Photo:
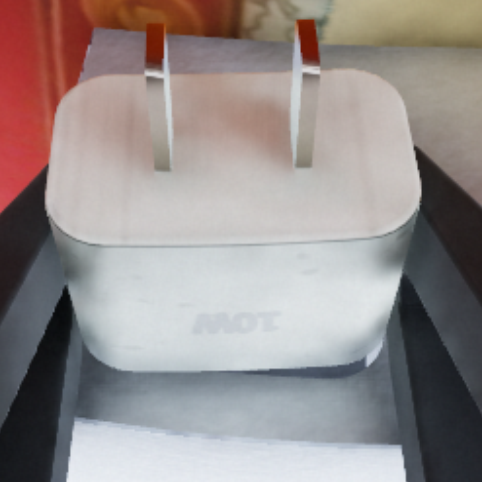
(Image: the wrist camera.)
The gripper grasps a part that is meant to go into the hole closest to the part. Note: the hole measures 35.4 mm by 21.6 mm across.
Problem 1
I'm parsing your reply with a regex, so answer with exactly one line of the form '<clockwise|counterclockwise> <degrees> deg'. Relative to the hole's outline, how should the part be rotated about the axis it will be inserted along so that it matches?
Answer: clockwise 8 deg
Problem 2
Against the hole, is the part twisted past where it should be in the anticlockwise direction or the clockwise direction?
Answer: anticlockwise
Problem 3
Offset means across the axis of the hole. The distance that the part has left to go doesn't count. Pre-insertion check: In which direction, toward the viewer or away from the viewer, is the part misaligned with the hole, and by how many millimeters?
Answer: Toward the viewer, 1.5 mm
